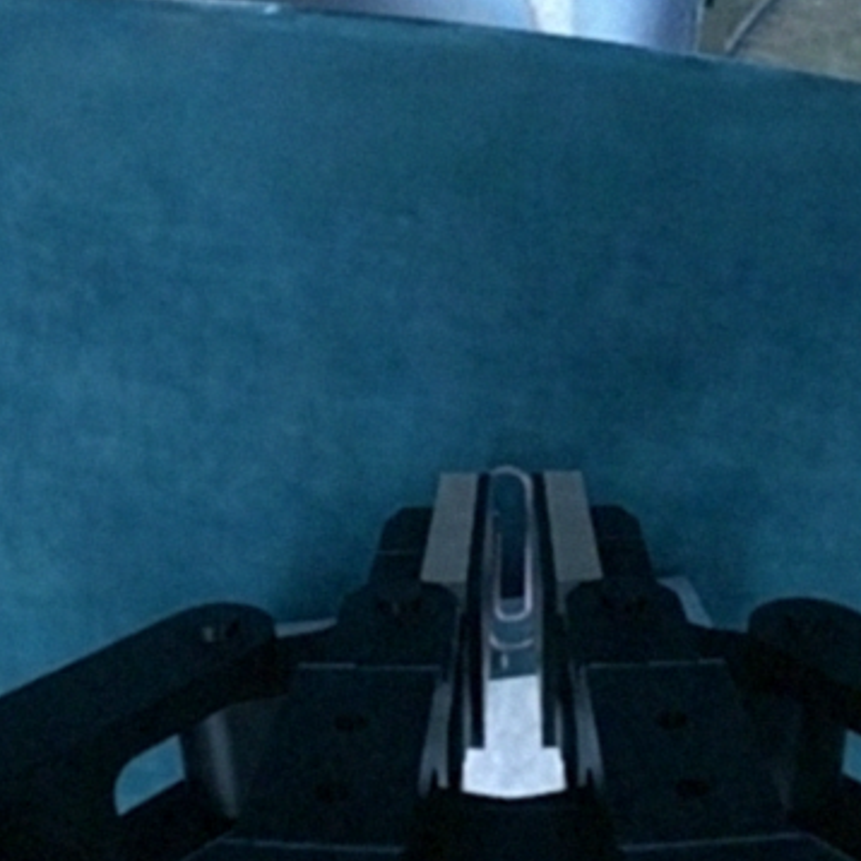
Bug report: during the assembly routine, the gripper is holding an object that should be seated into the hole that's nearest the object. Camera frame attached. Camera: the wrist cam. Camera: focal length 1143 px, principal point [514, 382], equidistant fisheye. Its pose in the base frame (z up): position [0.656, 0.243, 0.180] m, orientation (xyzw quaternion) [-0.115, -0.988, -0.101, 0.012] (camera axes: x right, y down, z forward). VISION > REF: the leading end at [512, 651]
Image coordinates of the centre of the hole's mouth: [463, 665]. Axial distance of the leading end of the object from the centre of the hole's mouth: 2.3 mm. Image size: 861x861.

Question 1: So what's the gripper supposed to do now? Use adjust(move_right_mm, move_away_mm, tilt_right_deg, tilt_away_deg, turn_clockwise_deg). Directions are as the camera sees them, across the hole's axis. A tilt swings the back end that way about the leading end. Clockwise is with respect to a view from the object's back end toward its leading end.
adjust(-7.6, 2.2, -6, -1, 4)
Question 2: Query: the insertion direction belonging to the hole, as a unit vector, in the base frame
[0.11, 0.99, 0.00]
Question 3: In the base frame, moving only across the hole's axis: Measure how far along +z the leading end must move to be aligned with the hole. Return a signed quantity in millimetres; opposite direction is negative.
-2.0
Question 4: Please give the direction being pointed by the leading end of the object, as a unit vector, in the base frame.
[0.21, 0.98, 0.02]
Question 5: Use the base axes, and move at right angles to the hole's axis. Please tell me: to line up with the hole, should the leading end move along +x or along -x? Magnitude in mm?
+x, 7.6 mm
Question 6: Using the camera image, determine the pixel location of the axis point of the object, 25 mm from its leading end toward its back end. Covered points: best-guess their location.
[510, 488]
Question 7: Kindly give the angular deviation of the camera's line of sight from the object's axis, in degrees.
66°
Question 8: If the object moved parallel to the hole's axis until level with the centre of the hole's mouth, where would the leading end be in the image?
[514, 665]
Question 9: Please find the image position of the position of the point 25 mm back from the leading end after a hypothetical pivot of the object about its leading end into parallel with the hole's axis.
[492, 490]
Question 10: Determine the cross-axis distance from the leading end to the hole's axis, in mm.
7.9 mm
